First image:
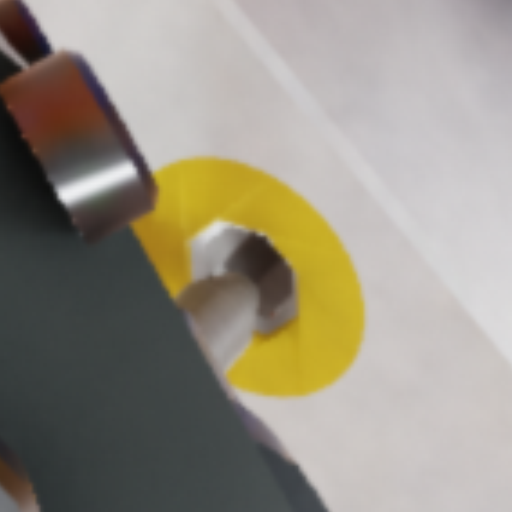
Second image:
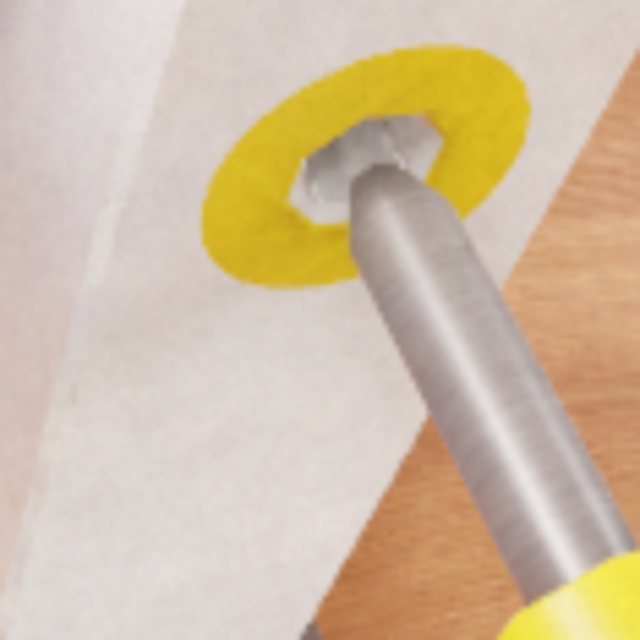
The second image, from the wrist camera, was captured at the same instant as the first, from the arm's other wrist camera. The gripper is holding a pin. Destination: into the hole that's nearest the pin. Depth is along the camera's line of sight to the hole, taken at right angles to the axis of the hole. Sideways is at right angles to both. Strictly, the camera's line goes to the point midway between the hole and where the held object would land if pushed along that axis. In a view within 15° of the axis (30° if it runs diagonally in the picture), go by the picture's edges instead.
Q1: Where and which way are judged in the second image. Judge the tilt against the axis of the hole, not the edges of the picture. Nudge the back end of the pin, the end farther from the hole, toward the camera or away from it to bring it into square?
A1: Away from it
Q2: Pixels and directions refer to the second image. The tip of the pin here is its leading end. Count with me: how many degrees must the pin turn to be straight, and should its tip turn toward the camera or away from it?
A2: 2 degrees, toward the camera.
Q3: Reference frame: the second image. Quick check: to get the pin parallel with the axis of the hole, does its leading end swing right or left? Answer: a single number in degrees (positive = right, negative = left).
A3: -1
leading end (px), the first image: [240, 290]
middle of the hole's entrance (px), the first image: [242, 280]
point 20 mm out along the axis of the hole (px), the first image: [126, 398]
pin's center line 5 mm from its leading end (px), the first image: [214, 318]
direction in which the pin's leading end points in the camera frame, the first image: [0.49, -0.52, 0.70]
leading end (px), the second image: [375, 179]
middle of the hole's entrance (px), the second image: [367, 173]
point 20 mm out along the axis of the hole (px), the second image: [490, 394]
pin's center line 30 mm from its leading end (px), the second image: [557, 528]
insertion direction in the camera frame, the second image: [-0.43, -0.77, 0.47]
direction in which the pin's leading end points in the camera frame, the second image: [-0.40, -0.77, 0.50]
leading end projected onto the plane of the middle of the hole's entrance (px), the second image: [369, 168]
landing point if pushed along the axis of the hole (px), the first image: [246, 284]
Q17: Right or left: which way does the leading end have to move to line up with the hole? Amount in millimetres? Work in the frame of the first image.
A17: left, 0.5 mm
